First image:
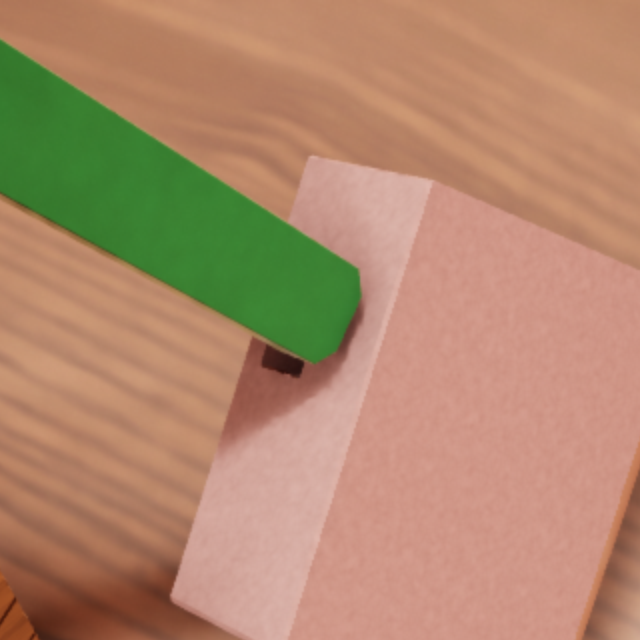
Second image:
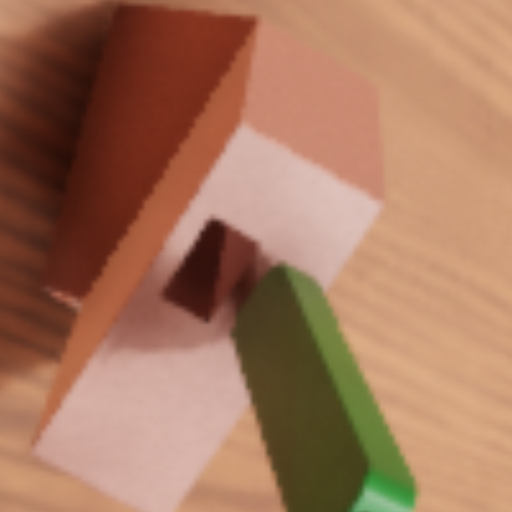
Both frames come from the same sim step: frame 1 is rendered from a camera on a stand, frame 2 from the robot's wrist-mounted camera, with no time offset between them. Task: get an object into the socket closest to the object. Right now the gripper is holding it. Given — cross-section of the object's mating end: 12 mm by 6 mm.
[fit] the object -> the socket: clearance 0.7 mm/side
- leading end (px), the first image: (331, 317)
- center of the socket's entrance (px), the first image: (296, 319)
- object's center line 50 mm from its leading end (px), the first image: (26, 137)
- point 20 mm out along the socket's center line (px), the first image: (167, 276)
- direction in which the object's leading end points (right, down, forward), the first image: [0.55, 0.28, 0.79]
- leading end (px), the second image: (271, 301)
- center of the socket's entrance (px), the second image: (209, 270)
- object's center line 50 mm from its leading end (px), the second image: (341, 480)
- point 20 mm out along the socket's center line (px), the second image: (197, 336)
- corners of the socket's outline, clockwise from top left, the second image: (211, 215), (261, 243), (208, 323), (159, 296)
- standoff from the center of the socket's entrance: 2.5 mm
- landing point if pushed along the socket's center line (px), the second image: (272, 293)
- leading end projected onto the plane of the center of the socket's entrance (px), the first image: (346, 322)

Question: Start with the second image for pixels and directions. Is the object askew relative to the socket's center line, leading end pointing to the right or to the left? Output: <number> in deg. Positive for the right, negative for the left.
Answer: -9.8

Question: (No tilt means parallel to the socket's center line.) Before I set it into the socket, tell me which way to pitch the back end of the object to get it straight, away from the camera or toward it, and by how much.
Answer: Away from the camera by 4.2°

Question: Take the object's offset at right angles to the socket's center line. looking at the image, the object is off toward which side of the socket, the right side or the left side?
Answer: the right side

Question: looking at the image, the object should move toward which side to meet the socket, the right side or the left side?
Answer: the left side

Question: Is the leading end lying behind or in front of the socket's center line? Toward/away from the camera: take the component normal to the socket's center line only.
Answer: behind

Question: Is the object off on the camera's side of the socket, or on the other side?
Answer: the other side
